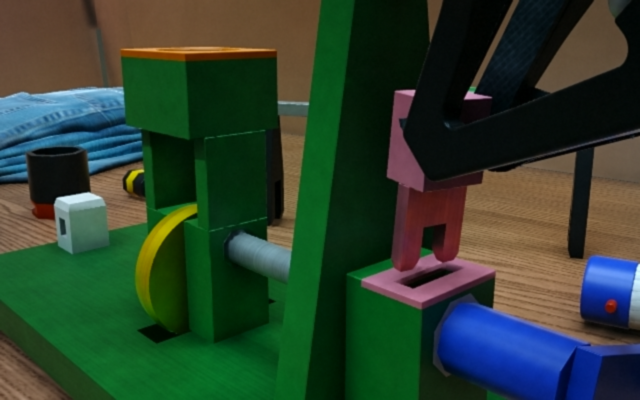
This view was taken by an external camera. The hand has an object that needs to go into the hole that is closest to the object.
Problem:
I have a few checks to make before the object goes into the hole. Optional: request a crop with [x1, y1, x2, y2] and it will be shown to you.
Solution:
[350, 160, 510, 320]
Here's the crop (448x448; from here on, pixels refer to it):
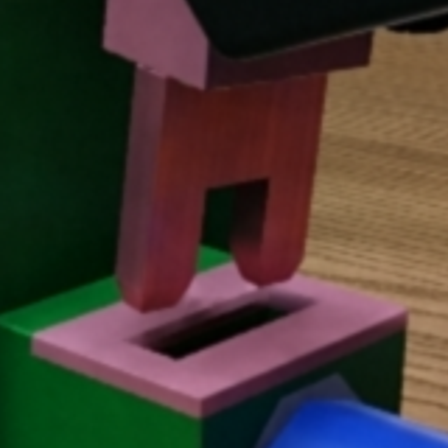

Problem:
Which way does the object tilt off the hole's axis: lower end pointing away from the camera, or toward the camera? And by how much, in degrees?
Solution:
away, 3°

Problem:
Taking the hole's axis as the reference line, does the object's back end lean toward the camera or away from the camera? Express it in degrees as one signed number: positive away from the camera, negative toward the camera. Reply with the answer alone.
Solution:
-3

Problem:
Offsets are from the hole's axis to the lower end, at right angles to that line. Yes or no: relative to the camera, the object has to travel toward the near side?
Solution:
No

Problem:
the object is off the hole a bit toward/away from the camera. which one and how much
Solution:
toward, 1.5 mm

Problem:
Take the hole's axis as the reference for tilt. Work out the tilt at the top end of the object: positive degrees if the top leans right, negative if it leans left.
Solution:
+4°

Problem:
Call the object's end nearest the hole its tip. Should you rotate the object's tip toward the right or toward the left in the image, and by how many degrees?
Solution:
Toward the right, 4°

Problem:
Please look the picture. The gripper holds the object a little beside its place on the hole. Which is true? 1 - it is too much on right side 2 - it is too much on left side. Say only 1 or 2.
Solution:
2

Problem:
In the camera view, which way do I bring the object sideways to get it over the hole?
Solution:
To the right

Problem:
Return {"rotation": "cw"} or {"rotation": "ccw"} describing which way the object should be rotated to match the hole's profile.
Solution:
{"rotation": "ccw"}

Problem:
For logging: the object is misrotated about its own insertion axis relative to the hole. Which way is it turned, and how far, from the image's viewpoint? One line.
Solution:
clockwise 10 degrees
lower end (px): (208, 293)
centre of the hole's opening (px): (224, 320)
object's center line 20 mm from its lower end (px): (232, 90)
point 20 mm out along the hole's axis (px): (234, 117)
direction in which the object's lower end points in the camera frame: [-0.06, 0.95, 0.31]
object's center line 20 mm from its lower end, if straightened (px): (217, 86)
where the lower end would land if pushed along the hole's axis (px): (207, 325)
